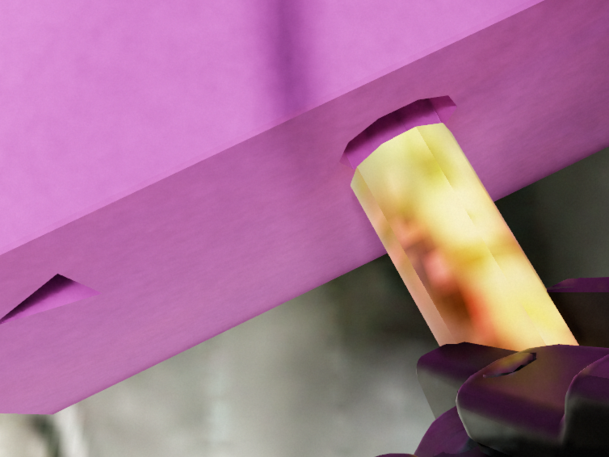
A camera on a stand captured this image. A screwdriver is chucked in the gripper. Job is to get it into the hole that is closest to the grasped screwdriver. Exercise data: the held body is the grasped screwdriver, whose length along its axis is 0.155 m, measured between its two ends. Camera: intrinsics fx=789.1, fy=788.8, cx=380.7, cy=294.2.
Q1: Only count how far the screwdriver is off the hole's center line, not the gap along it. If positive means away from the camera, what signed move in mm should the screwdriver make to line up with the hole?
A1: -4.4 mm
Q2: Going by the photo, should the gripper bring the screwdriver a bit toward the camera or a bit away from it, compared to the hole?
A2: A bit toward the camera, 4.4 mm.
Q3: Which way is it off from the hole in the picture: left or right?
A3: Left
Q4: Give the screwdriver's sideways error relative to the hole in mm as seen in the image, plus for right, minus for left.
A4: -1.4 mm
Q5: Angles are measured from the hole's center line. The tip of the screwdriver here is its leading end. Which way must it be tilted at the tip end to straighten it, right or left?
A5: right
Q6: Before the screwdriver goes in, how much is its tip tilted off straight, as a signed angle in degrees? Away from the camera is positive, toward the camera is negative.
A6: +3°
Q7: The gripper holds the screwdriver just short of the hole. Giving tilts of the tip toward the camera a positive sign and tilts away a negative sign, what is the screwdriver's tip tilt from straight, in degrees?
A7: -3°
